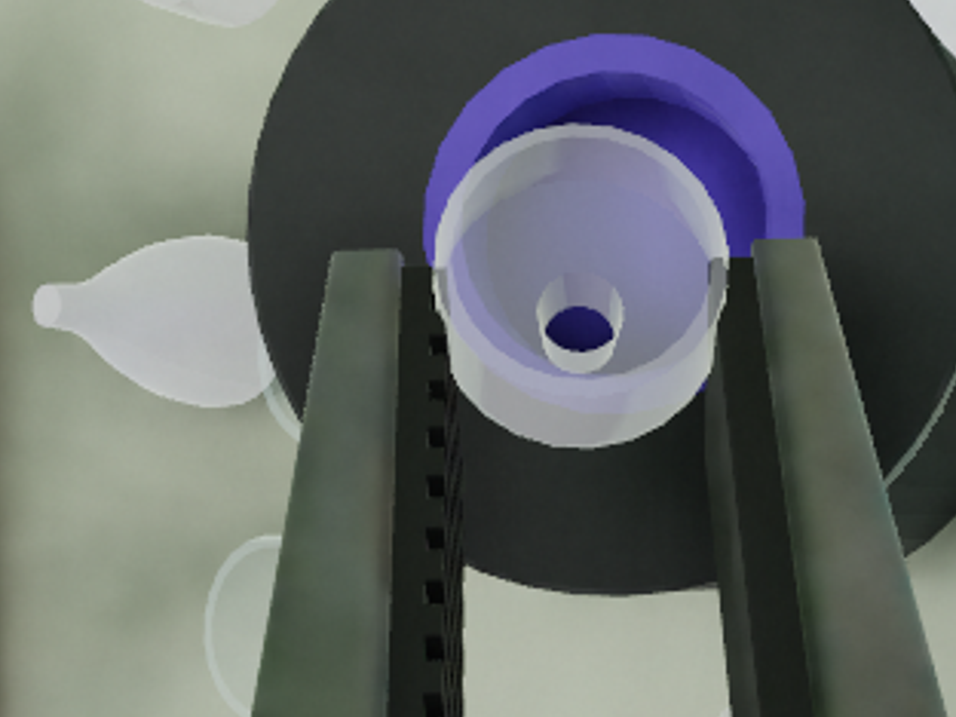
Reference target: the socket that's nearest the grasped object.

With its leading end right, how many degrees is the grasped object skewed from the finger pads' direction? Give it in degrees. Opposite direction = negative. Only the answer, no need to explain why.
-1

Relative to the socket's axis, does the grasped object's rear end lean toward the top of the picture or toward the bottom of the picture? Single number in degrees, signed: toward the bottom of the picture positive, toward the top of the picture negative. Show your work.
Leading end at (579, 339)
10 mm back along its center line: (581, 292)
If it were straight, that would be at (555, 325)
The difference has a component of 33.8 px toward the top of the picture
At about 14.57 px/mm, that's 33.8 / 14.57 = 2.3 mm
Its rear end leans asin(2.3 / 10) = 13° that way, so its leading end points toward the bottom of the picture
Final answer: -13

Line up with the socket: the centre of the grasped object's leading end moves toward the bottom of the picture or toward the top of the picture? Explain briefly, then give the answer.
Leading end at (579, 339), socket at (613, 223)
Gap along the axis ≈ 15.0 mm
Pushed straight in, it lands at (608, 357)
Its miss has a component of 134.8 px toward the bottom of the picture
Scale that way ≈ 12.51 px/mm
Offset = 134.8 / 12.51 = 10.8 mm
Final answer: up
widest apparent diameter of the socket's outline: 308 px
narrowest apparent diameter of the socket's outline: 303 px
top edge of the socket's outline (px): (614, 70)
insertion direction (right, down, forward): [0.03, 0.06, 1.00]
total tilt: 17°
